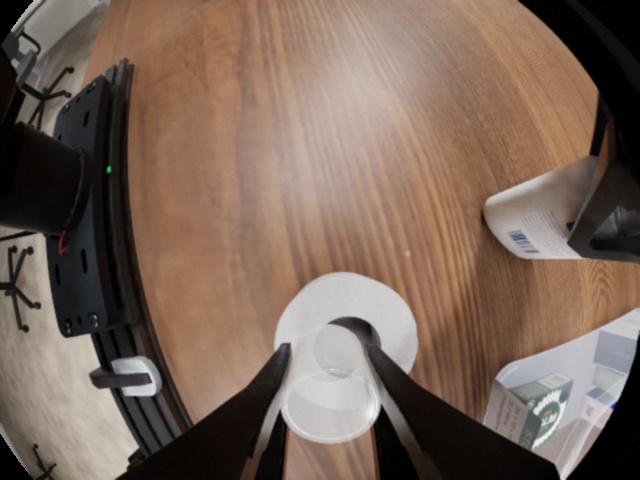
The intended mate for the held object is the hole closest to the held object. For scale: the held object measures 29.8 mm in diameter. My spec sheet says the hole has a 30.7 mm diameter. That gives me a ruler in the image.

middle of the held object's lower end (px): (328, 355)
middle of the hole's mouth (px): (347, 348)
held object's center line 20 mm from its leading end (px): (329, 376)
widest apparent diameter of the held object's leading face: 68 px
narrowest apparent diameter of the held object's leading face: 60 px
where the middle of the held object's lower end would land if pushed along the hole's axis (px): (328, 352)

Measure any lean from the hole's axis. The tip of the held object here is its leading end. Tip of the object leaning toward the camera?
Yes

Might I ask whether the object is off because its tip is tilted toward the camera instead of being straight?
Yes
